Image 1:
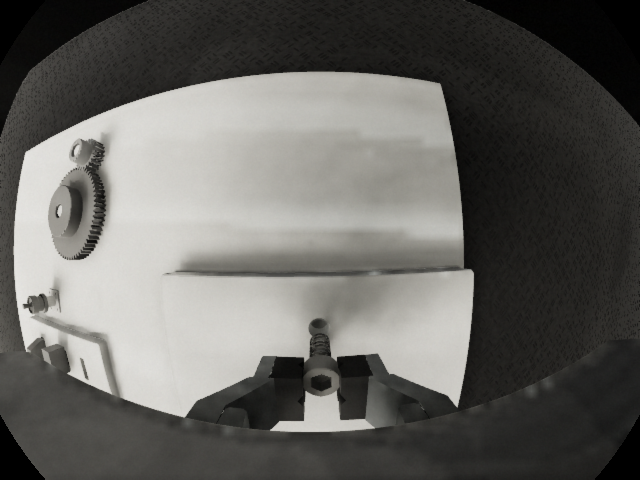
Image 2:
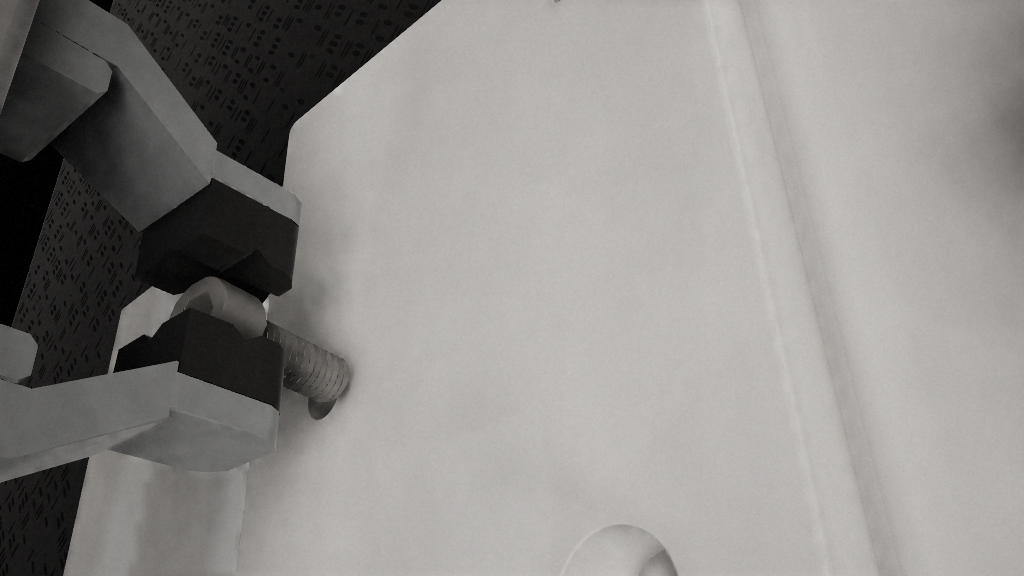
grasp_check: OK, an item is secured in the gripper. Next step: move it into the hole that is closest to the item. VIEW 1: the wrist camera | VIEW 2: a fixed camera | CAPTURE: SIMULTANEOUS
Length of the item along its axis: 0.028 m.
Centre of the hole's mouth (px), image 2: [323, 393]
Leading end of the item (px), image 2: [330, 380]
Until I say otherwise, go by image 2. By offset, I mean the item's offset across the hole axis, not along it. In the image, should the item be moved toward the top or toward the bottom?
Bottom
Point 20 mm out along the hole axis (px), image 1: [319, 345]
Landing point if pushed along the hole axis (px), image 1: [319, 339]
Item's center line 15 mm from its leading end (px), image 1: [320, 360]
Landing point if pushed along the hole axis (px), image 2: [341, 384]
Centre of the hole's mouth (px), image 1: [319, 328]
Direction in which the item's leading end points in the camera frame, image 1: [-0.02, -0.13, 0.99]
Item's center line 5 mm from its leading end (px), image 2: [309, 370]
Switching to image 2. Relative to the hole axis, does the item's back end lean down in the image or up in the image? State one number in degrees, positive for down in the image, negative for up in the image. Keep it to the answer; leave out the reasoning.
-5
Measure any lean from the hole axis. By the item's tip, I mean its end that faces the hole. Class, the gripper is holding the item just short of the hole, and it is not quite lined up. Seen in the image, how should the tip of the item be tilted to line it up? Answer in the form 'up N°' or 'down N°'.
up 5°
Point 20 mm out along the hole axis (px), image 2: [219, 359]
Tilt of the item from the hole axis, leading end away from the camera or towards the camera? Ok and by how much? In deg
9 deg away
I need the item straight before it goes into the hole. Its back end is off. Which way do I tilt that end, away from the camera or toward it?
Away from the camera.
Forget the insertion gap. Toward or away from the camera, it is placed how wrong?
Too much toward the camera
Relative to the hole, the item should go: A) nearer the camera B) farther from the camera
B
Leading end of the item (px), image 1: [319, 341]
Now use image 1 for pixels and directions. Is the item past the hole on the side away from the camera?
Yes
